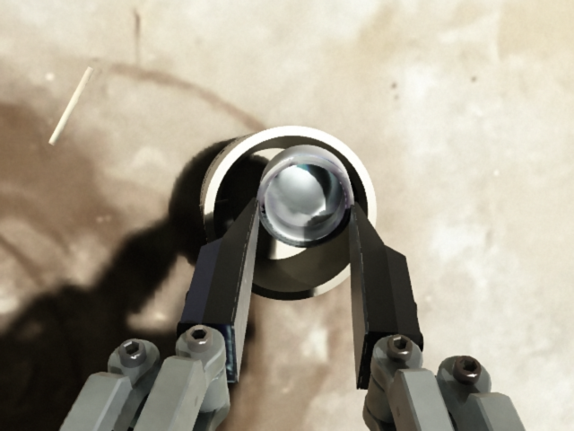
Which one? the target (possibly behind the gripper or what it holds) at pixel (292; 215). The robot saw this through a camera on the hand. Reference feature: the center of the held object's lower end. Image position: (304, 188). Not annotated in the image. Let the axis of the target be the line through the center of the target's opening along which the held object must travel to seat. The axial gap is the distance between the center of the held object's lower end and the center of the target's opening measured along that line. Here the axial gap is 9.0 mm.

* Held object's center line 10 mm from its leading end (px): (304, 198)
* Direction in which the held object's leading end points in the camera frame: [0.05, -0.35, 0.93]
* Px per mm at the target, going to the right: 2.8
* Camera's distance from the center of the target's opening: 18.7 cm
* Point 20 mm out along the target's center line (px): (305, 222)
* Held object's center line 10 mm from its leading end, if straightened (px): (311, 190)
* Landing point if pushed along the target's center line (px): (299, 186)
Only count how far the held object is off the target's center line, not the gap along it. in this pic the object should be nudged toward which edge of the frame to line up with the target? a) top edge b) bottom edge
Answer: b
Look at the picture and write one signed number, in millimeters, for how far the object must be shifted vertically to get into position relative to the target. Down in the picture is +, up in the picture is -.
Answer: +9.9 mm
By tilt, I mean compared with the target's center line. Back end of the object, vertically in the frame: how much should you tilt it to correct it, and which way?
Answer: 13°, up
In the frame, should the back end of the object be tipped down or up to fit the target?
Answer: up
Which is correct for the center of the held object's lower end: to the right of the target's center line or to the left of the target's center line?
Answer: Right
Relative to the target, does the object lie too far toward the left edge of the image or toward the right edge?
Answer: It lies too far toward the right edge.
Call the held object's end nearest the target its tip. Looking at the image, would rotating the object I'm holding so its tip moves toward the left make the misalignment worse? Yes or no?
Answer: No
